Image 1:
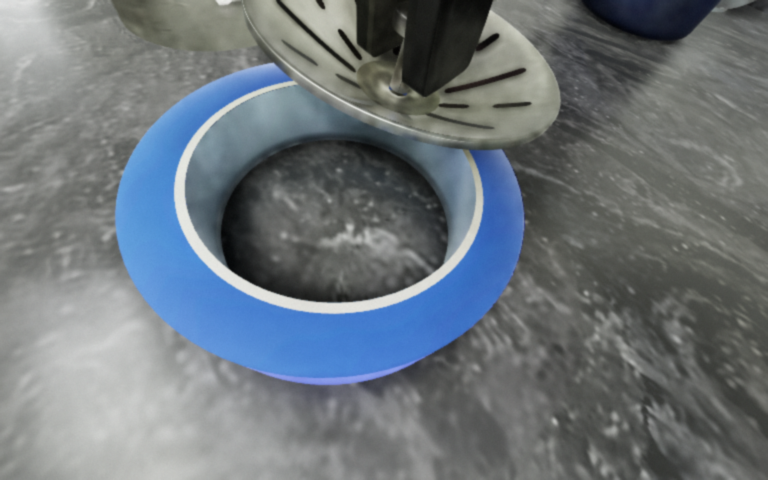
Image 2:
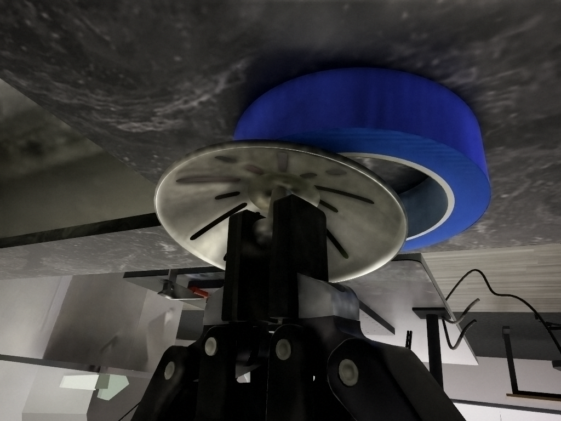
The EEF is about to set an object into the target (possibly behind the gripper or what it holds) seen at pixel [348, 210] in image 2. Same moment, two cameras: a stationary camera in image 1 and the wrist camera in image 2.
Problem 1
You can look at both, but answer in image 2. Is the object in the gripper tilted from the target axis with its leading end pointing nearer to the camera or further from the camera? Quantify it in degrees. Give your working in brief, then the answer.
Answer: If it were straight, the object would be seen about 60° from end-on
It's seen about 53° from end-on
Its back end leans 60 - 53 = 7° nearer to the camera, so its leading end points further from the camera
Answer: Further, 7°
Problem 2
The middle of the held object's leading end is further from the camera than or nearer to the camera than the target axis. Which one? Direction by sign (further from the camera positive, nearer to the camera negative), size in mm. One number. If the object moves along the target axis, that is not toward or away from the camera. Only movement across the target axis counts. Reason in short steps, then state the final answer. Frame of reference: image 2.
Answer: Image 2: leading end at [284, 192], target at [348, 210]
Image 1: leading end at [398, 91], target at [340, 167]
Let g be the gap along the axis, d the offset away from image 2's camera, and s the offset to the right in image 2
s ≈ -25.7 mm
In image 2 it looks -5.7 mm out along the axis: 0.89 g + 0.46 d + 0.04 s = -5.7
In image 1 it looks 17.6 mm across the axis (right is positive): -0.99 d + 0.11 s = 17.6
Solving: g = 5.4 mm, d = -20.6 mm
Answer: -20.6
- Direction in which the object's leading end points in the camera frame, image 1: [-0.26, 0.51, 0.82]
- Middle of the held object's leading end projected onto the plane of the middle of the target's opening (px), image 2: [285, 180]
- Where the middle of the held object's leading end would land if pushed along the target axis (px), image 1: [395, 107]
